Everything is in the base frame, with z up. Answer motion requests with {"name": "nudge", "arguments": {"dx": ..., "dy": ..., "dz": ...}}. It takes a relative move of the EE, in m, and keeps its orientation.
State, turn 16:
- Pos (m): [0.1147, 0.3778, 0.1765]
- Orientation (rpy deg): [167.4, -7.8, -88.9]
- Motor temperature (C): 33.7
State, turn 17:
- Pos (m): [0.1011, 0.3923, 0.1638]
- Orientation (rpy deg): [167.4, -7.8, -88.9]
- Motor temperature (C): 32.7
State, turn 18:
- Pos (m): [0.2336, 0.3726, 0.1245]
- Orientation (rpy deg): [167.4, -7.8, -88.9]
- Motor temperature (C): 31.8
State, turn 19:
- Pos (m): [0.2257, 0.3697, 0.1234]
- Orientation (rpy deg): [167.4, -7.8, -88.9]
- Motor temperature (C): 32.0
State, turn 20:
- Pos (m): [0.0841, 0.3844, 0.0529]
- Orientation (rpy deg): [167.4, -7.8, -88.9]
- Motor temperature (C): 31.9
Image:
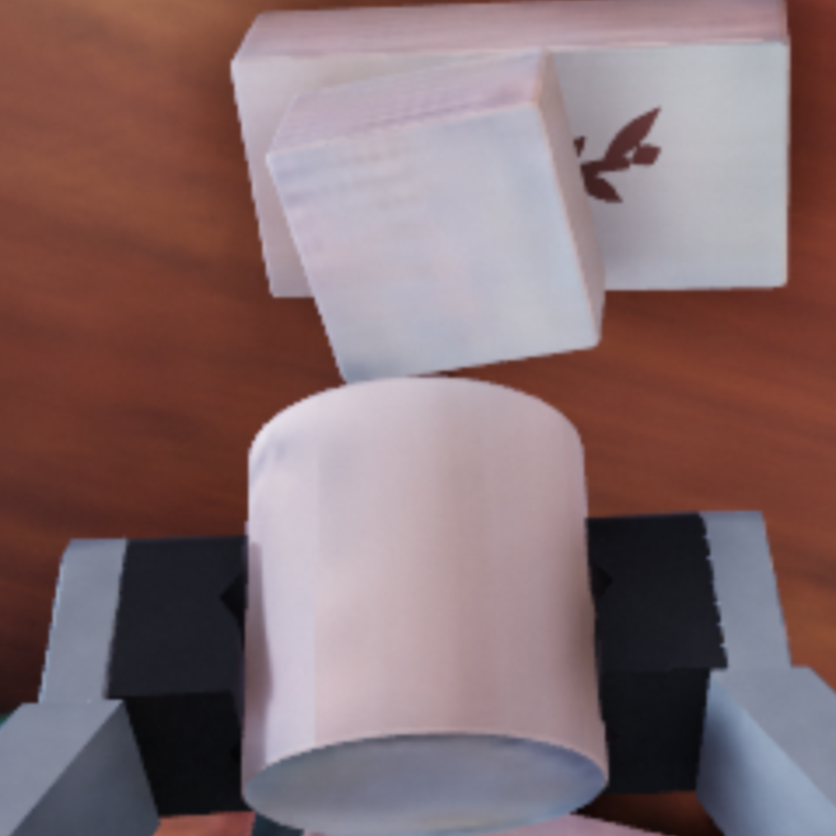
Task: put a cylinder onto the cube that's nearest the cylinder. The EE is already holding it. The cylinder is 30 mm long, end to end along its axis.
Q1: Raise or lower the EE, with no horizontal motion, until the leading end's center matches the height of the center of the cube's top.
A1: {"name": "nudge", "arguments": {"dx": 0.0000, "dy": 0.0000, "dz": -0.0382}}

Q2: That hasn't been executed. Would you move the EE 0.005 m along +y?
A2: {"name": "nudge", "arguments": {"dx": 0.0000, "dy": 0.0050, "dz": 0.0000}}

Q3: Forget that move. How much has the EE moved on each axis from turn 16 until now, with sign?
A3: [-0.0306, 0.0066, -0.1236]
